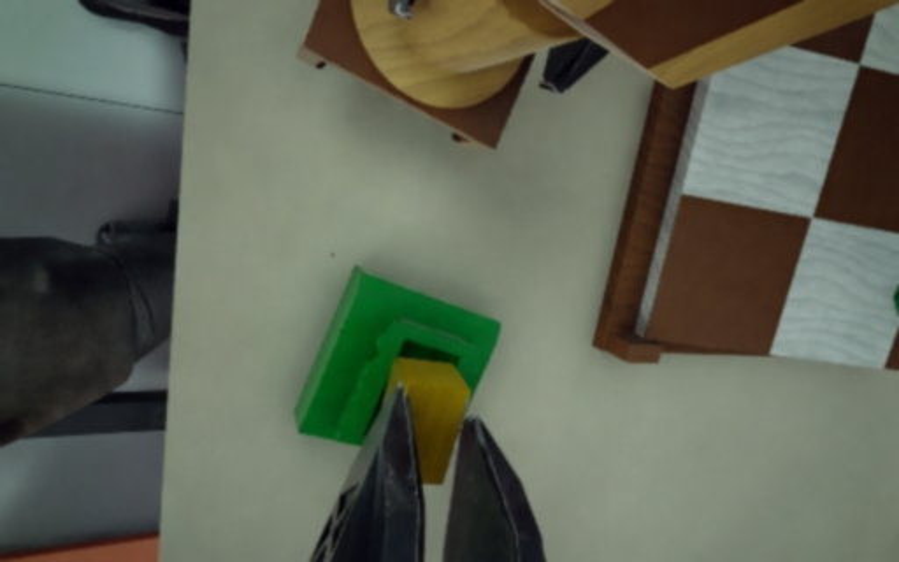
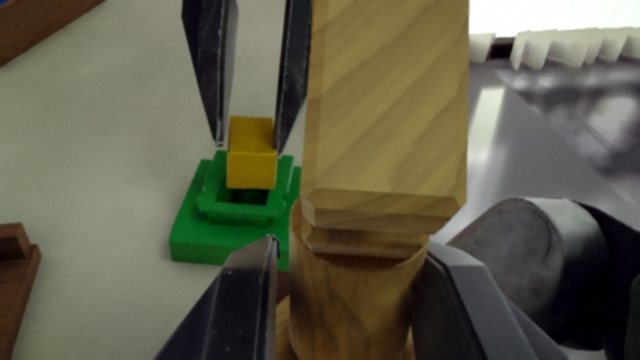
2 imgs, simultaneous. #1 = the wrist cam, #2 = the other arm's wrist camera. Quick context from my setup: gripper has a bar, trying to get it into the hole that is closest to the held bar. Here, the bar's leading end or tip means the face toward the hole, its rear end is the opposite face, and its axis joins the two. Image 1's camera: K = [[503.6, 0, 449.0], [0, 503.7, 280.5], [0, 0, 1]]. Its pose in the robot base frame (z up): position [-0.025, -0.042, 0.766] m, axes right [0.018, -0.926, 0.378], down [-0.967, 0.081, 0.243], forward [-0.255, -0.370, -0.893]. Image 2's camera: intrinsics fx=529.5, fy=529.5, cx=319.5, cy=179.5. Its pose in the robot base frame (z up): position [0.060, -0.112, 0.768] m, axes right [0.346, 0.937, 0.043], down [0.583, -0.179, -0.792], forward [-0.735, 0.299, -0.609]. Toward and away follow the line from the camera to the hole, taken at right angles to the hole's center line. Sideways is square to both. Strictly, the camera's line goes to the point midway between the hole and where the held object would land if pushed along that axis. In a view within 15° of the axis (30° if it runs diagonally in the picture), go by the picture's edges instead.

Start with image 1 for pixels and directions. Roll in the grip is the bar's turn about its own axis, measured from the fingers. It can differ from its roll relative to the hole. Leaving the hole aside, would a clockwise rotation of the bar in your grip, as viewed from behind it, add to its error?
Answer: No
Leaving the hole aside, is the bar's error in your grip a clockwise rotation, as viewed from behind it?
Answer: No
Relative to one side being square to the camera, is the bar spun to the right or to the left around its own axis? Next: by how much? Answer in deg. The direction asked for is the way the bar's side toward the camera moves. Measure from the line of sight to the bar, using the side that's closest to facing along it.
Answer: 35° right
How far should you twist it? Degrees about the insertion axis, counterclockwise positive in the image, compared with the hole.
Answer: -10
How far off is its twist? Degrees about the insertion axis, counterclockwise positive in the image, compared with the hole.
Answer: +10
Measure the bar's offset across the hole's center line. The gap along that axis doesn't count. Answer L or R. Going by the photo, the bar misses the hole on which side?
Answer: L
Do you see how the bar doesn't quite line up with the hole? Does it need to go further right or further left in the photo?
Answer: It needs to go further right.
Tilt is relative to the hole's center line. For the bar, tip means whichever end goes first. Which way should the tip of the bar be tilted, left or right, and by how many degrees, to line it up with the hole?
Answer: Left, 6 degrees
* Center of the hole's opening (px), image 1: (413, 395)
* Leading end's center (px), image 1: (412, 405)
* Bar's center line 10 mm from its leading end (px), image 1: (421, 427)
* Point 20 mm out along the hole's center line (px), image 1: (441, 434)
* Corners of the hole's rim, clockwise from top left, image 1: (404, 338), (462, 356), (421, 448), (362, 435)
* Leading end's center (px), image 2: (250, 168)
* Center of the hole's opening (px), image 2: (247, 179)
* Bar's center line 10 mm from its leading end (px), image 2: (251, 144)
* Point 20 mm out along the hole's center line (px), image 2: (244, 131)
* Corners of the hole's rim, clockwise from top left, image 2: (230, 155), (277, 158), (266, 206), (213, 202)
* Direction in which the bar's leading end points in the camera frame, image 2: [-0.12, 0.82, 0.55]
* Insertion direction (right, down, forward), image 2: [-0.04, 0.79, 0.61]
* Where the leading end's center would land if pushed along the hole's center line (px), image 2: (251, 177)
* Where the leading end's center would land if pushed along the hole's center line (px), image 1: (407, 399)
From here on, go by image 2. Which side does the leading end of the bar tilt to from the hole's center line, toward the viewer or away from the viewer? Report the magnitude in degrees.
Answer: 3° toward
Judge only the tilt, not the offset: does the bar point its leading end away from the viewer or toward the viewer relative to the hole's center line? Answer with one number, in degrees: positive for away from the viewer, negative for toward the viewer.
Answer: -3
